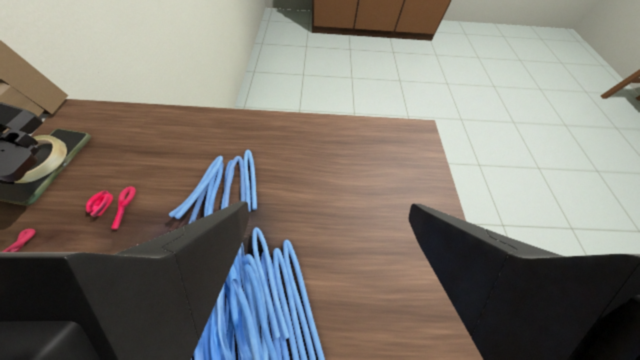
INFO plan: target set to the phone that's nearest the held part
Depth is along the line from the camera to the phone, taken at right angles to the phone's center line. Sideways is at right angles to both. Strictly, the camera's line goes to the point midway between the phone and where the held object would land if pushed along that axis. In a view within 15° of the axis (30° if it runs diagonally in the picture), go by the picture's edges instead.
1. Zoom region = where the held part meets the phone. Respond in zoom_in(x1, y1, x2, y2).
zoom_in(0, 90, 160, 250)
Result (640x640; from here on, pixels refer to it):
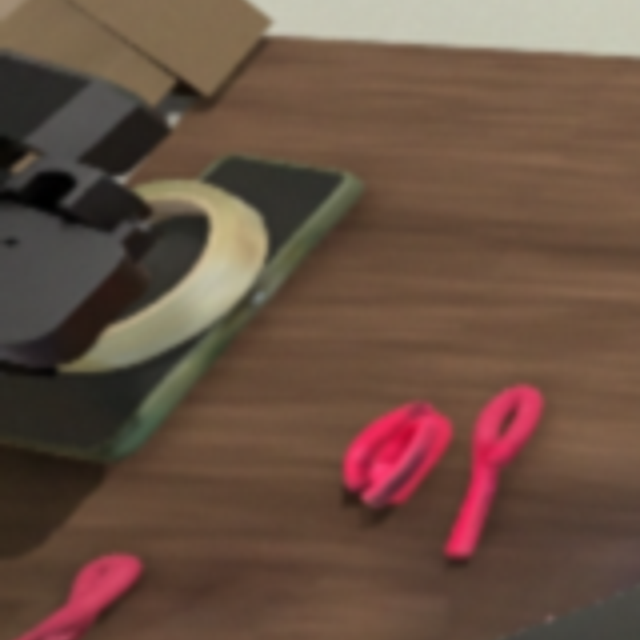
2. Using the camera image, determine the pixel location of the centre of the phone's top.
[164, 288]
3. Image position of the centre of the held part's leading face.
[150, 279]
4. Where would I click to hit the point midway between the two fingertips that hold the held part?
[60, 351]
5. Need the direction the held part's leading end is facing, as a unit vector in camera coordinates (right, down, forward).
[-0.03, 0.46, 0.89]
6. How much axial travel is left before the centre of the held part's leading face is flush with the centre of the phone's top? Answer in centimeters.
0.30 cm
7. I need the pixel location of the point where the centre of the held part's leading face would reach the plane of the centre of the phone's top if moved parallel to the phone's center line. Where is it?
[157, 283]
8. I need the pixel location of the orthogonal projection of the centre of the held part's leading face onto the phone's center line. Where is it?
[157, 285]
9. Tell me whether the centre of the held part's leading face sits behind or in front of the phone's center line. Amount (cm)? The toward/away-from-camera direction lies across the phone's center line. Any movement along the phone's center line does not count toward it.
Hard to tell from this view: probably between 0.00 cm and 1.00 cm behind. A closer look or another angle would help.
